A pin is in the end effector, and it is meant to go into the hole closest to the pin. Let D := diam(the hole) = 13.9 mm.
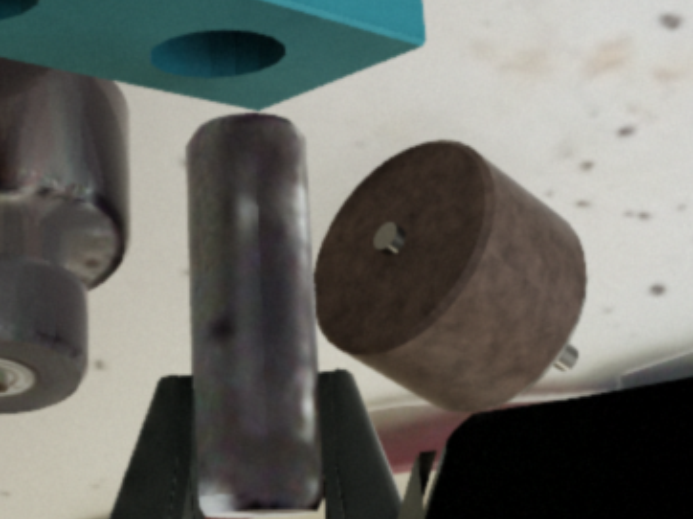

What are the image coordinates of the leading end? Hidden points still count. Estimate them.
x=245, y=132

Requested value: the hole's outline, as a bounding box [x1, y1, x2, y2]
[149, 30, 285, 77]

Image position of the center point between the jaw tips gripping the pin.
x=267, y=481

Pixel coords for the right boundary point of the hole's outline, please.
x=286, y=51

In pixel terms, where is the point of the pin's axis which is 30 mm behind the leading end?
x=258, y=431

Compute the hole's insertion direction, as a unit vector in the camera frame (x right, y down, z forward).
[-0.05, -0.97, 0.22]

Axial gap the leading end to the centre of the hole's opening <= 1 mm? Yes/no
No

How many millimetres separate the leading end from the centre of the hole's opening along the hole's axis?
8 mm

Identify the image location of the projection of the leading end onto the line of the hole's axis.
x=221, y=131

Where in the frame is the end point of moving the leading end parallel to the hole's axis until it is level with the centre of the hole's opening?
x=241, y=55

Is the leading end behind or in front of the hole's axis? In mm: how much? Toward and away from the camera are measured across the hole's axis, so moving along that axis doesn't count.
0 mm

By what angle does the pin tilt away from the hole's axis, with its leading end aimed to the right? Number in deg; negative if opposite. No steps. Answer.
1

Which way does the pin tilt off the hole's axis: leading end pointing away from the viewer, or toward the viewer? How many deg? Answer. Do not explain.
Away, 5°

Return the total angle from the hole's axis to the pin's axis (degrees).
5°
